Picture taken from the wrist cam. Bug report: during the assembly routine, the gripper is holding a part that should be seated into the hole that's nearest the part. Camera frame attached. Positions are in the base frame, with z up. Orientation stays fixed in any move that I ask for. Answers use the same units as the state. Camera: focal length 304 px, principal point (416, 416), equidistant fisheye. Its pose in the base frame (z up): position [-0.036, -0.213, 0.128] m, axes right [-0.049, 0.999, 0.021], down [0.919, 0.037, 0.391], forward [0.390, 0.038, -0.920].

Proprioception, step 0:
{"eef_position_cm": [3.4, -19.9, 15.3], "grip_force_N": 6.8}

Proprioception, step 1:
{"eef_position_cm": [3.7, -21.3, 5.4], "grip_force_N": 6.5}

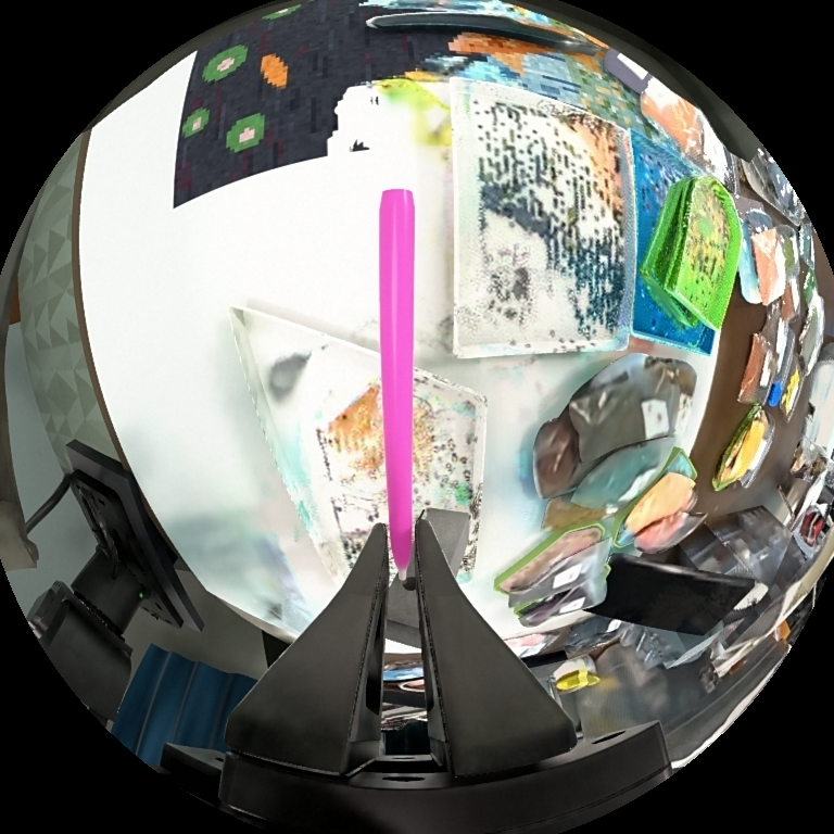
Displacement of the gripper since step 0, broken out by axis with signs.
[0.3, -1.4, -9.9]

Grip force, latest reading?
6.5 N

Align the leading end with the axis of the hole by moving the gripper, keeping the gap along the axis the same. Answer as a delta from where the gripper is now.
[0.0, 0.3, 0.2]
